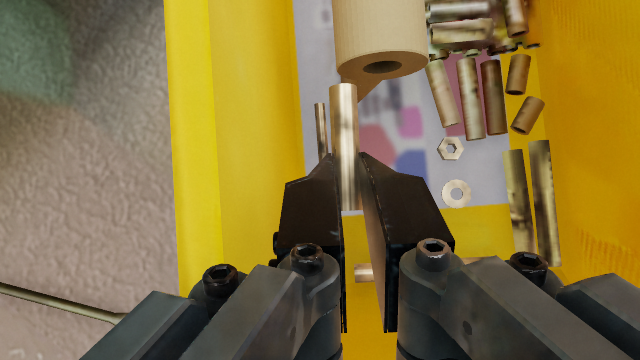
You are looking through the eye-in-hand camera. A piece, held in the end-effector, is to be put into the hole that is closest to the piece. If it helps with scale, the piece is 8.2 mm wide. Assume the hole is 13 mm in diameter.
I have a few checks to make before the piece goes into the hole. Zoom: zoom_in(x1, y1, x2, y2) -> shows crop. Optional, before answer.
zoom_in(250, 30, 460, 240)
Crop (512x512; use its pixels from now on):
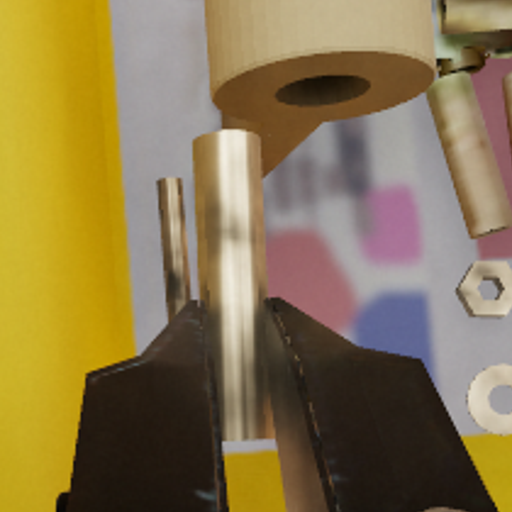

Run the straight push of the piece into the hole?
No. Move the piece 13 mm right and 16 mm away from the camera. Then push it straight in.

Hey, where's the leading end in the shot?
(226, 140)

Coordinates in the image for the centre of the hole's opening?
(322, 91)

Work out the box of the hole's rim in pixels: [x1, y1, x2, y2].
[274, 74, 370, 106]

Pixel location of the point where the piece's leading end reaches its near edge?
(223, 130)

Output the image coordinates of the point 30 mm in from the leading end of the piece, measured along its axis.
(237, 382)

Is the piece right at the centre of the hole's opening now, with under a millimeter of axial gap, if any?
No

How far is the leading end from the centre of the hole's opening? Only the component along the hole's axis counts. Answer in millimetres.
10 mm

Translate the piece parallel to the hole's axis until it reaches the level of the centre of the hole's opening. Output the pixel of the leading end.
(220, 60)

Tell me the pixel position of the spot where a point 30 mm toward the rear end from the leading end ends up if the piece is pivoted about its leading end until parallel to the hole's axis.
(242, 382)

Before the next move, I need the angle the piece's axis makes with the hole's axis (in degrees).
1°
